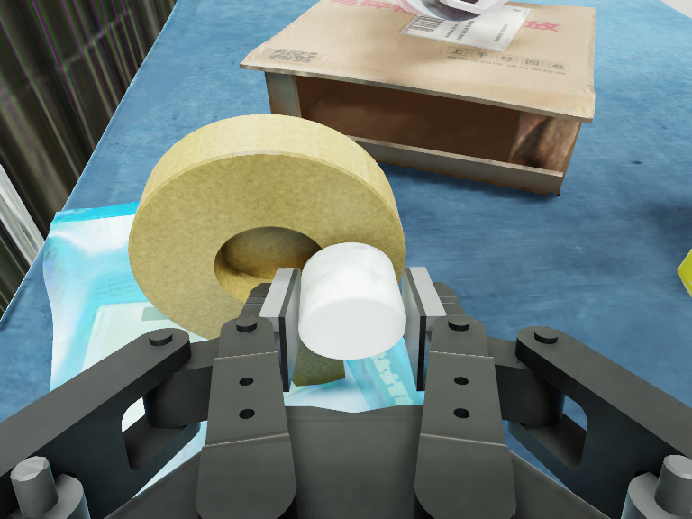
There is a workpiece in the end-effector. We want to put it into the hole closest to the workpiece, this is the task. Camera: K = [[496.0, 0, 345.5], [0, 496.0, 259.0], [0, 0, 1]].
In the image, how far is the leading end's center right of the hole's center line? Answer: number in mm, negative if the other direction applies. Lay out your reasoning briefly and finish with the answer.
Leading end at [347, 274], hole at [272, 270]
Gap along the axis ≈ 3.2 mm
Pushed straight in, it lands at [346, 267]
Its miss has a component of 74.8 px right
Scale that way ≈ 2.95 px/mm
Offset = 74.8 / 2.95 = 25.4 mm
Answer: +25.4

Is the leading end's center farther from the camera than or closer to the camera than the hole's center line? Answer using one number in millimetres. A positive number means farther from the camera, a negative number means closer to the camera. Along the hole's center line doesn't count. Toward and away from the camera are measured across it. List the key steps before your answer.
Leading end at [347, 274], hole at [272, 270]
Gap along the axis ≈ 3.2 mm
Pushed straight in, it lands at [346, 267]
Its miss has a component of 1.4 px farther from the camera
Scale that way ≈ 2.1 px/mm
Offset = 1.4 / 2.1 = 0.7 mm
Answer: +0.7

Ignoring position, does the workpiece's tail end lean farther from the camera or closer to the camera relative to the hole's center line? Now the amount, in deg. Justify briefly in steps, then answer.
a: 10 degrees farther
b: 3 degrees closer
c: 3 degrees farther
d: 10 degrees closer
If it were straight, the workpiece would be seen about 45° from end-on
It's seen about 48° from end-on
Its tail end leans 48 - 45 = 3° farther from the camera, so its leading end points closer to the camera
Answer: c

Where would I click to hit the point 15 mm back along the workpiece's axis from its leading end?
[351, 309]

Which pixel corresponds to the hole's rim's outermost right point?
[328, 267]

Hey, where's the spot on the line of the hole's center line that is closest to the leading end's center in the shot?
[271, 276]

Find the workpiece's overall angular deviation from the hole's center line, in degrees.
2
